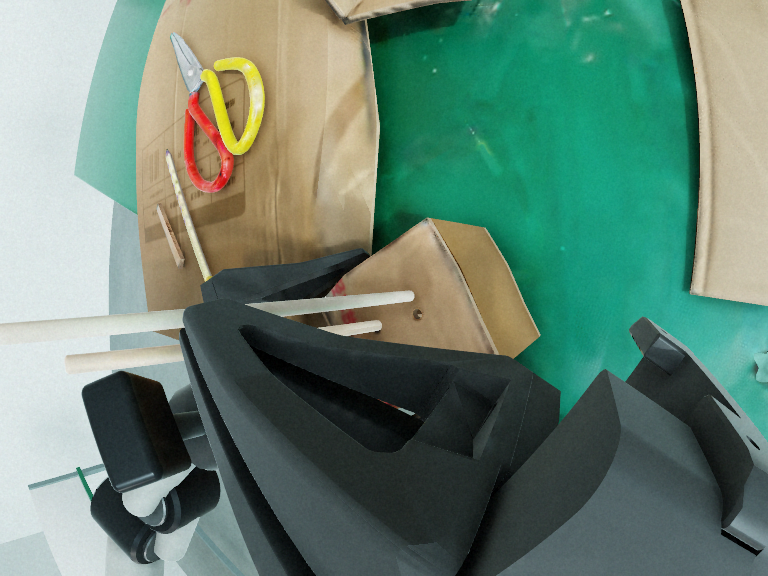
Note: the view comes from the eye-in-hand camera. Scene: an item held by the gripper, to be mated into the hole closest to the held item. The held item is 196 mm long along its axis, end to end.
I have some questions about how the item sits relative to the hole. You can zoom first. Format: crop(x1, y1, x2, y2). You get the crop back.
crop(360, 260, 460, 360)
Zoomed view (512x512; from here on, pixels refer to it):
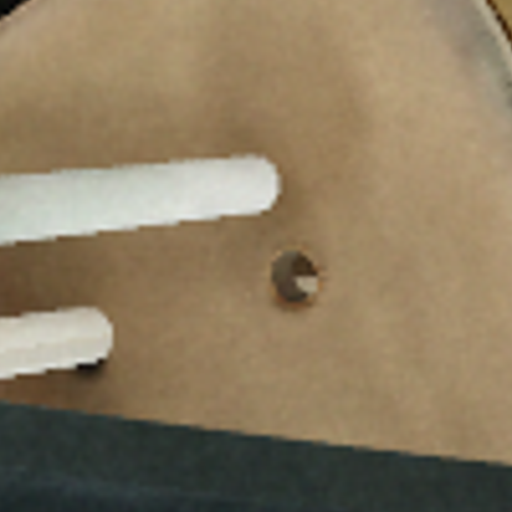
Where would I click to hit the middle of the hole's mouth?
(294, 276)
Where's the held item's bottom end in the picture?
(260, 183)
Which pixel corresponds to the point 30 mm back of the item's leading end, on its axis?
(37, 206)
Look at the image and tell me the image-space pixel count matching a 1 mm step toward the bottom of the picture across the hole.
11.6
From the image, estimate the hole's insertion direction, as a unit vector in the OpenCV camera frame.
[0.55, -0.08, 0.83]
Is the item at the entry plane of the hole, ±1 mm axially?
yes
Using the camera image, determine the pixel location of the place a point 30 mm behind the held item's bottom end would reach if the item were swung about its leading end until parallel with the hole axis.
(58, 223)
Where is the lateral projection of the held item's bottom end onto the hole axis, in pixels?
(290, 277)
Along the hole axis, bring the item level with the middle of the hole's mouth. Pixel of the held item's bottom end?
(263, 182)
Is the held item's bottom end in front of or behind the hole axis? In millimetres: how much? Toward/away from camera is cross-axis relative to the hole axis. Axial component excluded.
behind, 1 mm
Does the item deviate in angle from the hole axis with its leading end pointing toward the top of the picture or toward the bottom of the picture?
down
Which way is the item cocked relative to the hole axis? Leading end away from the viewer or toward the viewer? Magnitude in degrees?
toward, 3°
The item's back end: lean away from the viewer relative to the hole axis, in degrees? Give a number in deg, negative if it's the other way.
3
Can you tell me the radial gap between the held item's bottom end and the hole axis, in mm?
9 mm
